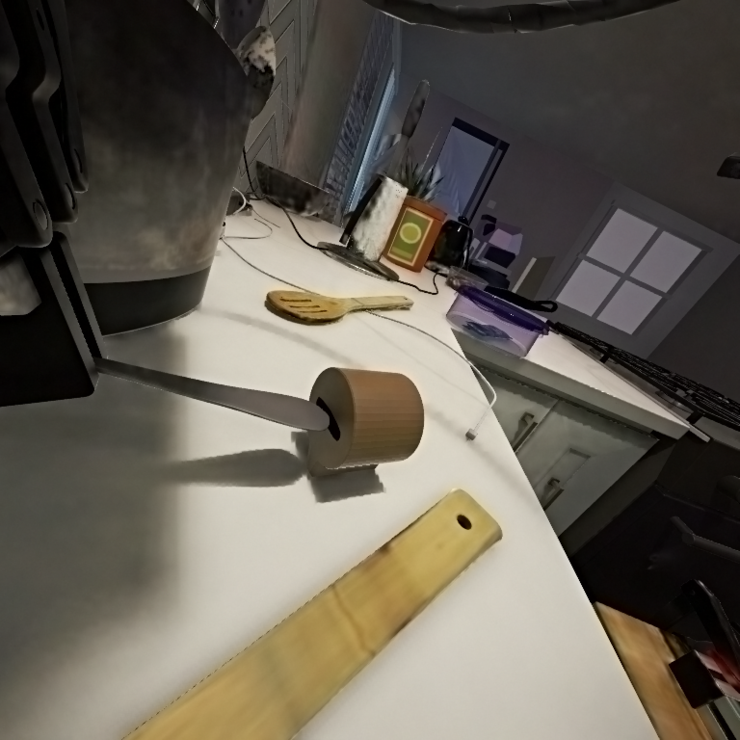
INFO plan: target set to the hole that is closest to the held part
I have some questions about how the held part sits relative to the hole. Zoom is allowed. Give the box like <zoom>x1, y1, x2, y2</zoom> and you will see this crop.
<zoom>60, 260, 380, 580</zoom>
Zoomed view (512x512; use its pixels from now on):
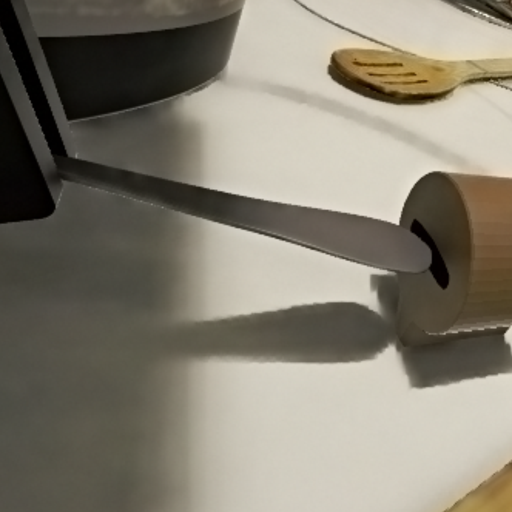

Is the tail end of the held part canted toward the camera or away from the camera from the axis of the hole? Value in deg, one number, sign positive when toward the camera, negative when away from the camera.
7

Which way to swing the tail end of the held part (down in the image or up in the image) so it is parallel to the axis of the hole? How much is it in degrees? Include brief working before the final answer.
Leading end at [428, 252]
50 mm back along its center line: [237, 212]
If it were straight, that would be at [224, 254]
The difference has a component of 41.4 px up in the image
At about 4.66 px/mm, that's 41.4 / 4.66 = 8.9 mm
Its tail end leans asin(8.9 / 50) = 10° that way, so its leading end points down in the image
=> down, 10°

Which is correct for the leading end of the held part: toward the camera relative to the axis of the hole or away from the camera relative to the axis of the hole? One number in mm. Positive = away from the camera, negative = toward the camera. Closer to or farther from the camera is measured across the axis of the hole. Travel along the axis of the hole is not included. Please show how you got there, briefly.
Leading end at [428, 252], hole at [428, 251]
Gap along the axis ≈ 0.3 mm
Pushed straight in, it lands at [429, 252]
Its miss has a component of 0.6 px toward the camera
Scale that way ≈ 1.7 px/mm
Offset = 0.6 / 1.7 = 0.4 mm
=> -0.4

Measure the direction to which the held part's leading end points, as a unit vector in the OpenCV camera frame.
[0.73, 0.26, 0.63]
